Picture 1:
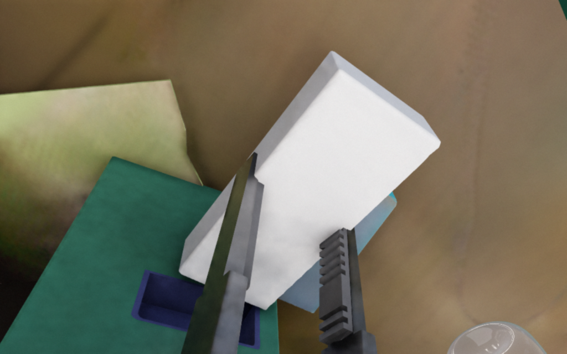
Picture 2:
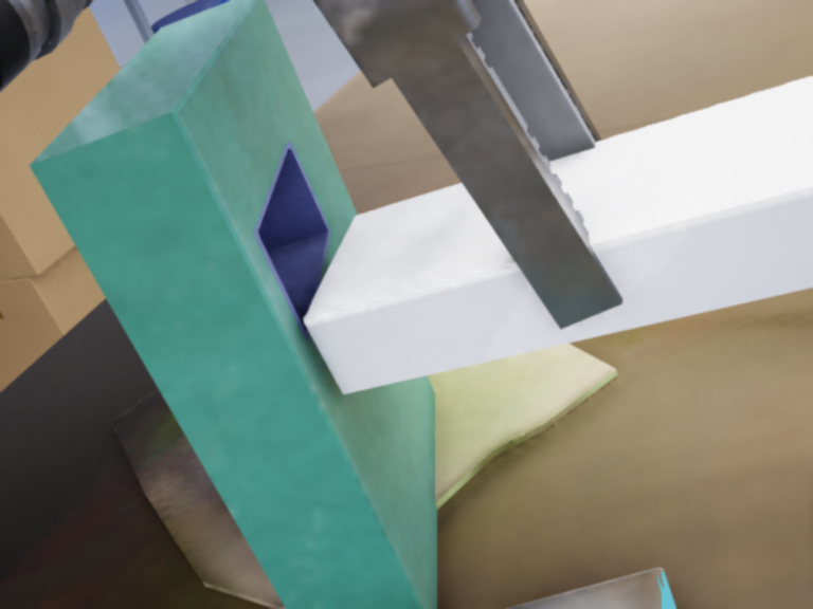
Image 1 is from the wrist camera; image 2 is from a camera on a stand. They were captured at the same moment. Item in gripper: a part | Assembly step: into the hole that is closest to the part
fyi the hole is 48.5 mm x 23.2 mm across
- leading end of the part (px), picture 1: (224, 277)
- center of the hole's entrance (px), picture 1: (201, 308)
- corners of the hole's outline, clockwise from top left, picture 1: (150, 272), (255, 302), (254, 346), (136, 316)
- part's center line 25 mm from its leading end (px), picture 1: (255, 242)
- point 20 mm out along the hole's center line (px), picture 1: (218, 276)
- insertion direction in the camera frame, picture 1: [-0.43, 0.78, 0.46]
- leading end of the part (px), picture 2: (346, 298)
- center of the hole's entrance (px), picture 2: (297, 231)
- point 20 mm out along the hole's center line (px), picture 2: (383, 202)
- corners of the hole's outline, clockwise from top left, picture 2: (289, 145), (328, 231), (305, 332), (257, 232)
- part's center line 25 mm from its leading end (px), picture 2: (453, 269)
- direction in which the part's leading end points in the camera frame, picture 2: [-0.90, 0.24, 0.36]
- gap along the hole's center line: 6 mm
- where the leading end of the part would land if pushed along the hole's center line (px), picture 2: (321, 306)
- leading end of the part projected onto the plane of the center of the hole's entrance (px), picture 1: (219, 285)
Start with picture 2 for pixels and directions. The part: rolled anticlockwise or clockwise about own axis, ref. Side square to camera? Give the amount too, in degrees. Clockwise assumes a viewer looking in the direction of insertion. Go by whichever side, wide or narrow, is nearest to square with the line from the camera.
27° anticlockwise
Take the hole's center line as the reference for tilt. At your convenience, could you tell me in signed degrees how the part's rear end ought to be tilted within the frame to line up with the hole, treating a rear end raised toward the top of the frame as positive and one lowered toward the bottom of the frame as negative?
+2°
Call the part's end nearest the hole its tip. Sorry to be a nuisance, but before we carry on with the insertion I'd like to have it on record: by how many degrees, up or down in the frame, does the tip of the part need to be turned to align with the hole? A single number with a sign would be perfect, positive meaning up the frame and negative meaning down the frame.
-2°
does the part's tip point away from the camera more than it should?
yes
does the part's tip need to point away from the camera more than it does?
no
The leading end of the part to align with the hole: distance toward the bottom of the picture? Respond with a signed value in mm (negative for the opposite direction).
-17
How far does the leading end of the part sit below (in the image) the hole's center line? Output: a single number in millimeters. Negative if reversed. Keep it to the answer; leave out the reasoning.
17
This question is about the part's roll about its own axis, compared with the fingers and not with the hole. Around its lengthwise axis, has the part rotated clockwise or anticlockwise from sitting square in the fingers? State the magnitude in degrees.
1° anticlockwise
